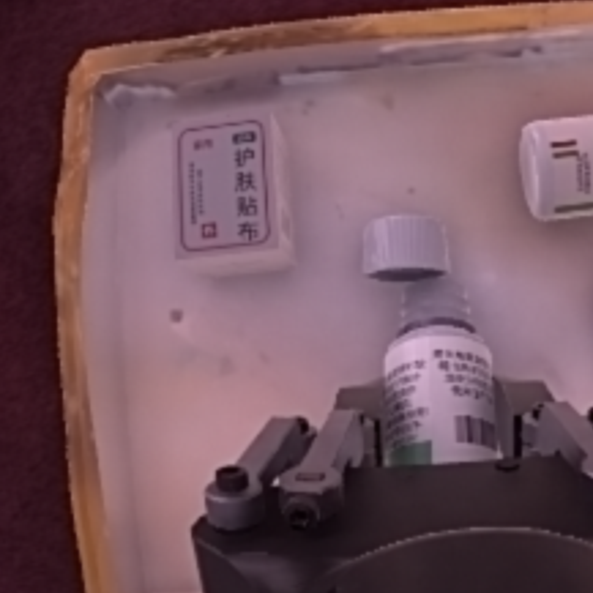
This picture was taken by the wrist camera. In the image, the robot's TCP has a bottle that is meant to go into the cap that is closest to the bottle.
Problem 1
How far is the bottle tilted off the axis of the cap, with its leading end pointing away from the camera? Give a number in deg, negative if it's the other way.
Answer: 24
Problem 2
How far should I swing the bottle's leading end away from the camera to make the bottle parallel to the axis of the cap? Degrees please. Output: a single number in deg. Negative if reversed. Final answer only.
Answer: -24
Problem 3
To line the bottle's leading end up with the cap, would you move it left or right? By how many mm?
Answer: 9.0 mm left
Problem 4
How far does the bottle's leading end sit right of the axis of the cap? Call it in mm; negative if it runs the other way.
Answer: 9.0
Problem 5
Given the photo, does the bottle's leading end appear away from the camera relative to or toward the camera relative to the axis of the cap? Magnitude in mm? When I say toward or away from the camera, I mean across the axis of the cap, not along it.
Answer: Can't tell exactly from this view: somewhere between 1.0 mm away and 23.0 mm away. I'd look again from closer, or from another side.
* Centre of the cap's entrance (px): (406, 274)
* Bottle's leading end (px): (434, 295)
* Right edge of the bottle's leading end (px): (466, 293)
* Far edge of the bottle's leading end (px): (434, 311)
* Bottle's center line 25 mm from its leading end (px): (437, 362)
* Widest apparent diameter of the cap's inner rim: 79 px
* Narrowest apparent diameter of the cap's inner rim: 13 px
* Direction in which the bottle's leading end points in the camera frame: [-0.03, -0.79, 0.61]
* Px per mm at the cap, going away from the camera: 0.5
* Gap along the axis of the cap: 6.1 mm
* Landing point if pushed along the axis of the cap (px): (433, 276)
